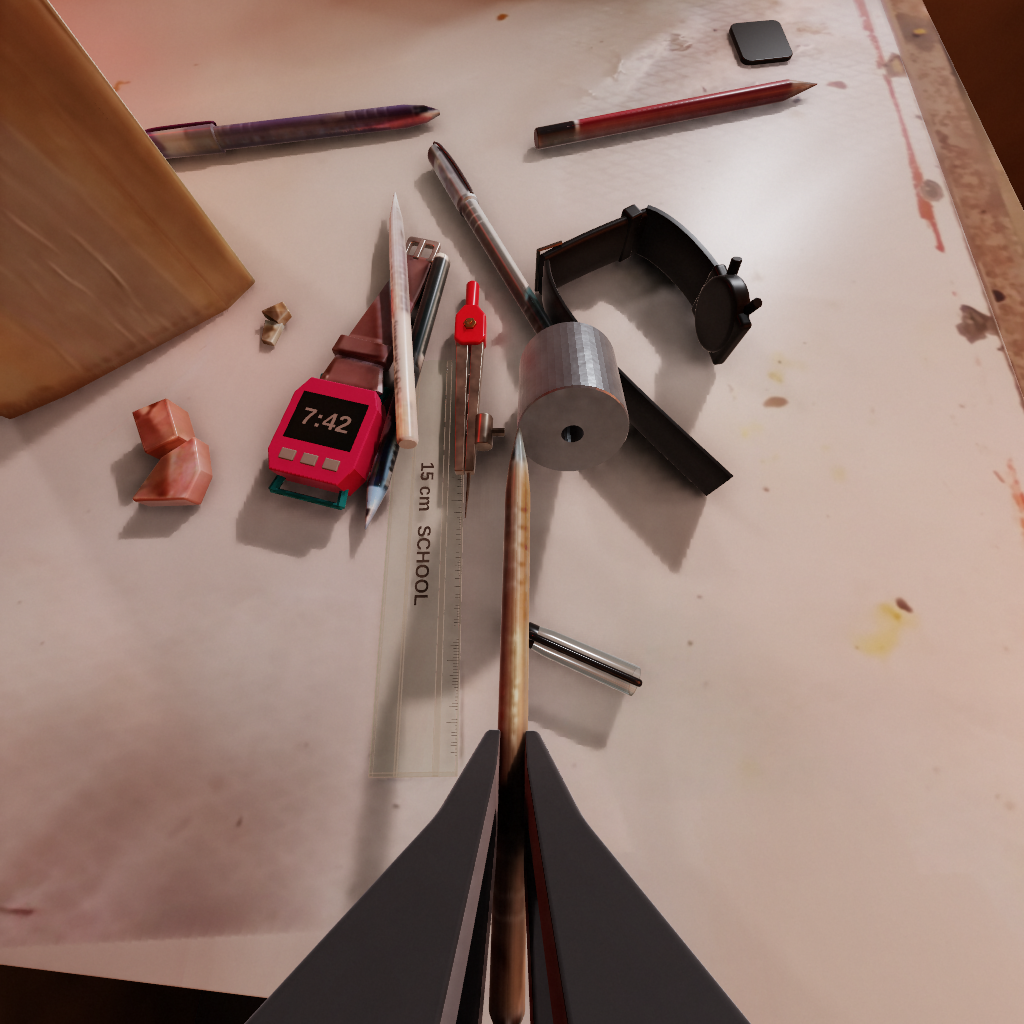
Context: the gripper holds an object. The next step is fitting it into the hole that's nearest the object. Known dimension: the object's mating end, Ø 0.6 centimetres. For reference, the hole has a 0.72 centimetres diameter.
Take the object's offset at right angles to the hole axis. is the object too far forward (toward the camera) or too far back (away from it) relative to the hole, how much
too far forward, 6.2 mm
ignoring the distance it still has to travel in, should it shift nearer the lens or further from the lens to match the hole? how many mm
further from the lens, 6.2 mm
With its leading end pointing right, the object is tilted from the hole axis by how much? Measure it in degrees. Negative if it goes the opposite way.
1
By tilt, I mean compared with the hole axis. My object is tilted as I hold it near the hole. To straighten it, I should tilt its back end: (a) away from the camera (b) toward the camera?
b
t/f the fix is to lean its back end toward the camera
true
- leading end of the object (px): (519, 428)
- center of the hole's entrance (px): (572, 433)
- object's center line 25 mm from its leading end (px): (517, 504)
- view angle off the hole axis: 42°
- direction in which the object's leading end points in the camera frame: [0.03, -0.95, 0.32]
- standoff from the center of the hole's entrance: 3.4 mm
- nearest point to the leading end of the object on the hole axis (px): (573, 441)
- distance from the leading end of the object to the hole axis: 17.9 mm
